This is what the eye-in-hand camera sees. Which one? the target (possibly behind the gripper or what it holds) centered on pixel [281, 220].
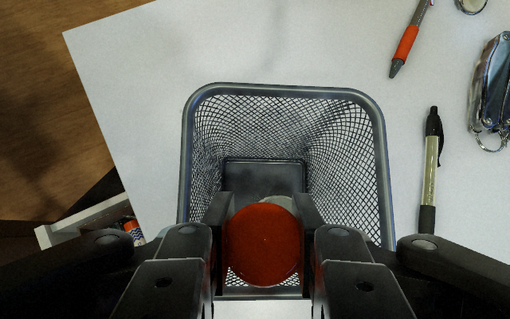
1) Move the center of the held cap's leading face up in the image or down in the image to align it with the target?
Up
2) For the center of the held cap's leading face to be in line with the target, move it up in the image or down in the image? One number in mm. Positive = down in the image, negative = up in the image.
-11.7
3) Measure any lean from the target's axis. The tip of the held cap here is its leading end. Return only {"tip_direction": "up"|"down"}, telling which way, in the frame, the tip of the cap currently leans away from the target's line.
{"tip_direction": "down"}
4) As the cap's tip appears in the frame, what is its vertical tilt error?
Tip tilted down
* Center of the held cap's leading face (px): (263, 250)
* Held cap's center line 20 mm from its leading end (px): (263, 243)
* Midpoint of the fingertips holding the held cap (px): (263, 217)
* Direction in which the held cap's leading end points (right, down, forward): [0.02, 0.39, 0.92]
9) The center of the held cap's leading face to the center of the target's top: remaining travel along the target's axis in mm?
Can't tell exactly from nearly end-on: probably 10 to 26 mm. A side view would help.
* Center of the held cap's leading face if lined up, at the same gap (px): (289, 220)
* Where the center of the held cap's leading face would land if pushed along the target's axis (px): (258, 246)
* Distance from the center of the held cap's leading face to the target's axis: 15.9 mm
